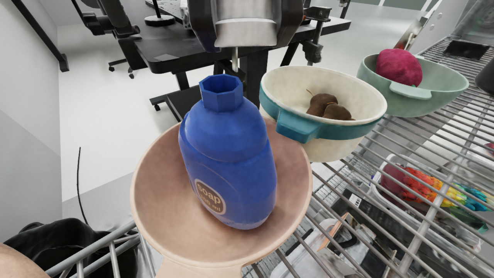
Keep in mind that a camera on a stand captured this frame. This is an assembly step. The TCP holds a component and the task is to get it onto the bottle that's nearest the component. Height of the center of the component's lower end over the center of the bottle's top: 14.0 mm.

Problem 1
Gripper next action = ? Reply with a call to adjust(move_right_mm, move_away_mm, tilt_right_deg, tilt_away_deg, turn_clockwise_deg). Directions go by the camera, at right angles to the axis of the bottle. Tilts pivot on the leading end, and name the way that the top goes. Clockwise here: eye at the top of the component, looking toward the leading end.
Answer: adjust(-11.1, -2.4, 0, -18, 0)
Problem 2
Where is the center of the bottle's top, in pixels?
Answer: (220, 83)
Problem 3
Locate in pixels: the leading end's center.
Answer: (245, 46)
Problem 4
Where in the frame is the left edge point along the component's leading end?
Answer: (214, 47)
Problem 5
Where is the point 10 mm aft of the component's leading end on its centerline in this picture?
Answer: (244, 15)
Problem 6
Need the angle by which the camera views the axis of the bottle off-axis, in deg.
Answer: 63
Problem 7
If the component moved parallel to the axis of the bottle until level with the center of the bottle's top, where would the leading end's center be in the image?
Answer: (245, 79)
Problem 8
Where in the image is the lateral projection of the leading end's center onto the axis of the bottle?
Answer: (217, 48)
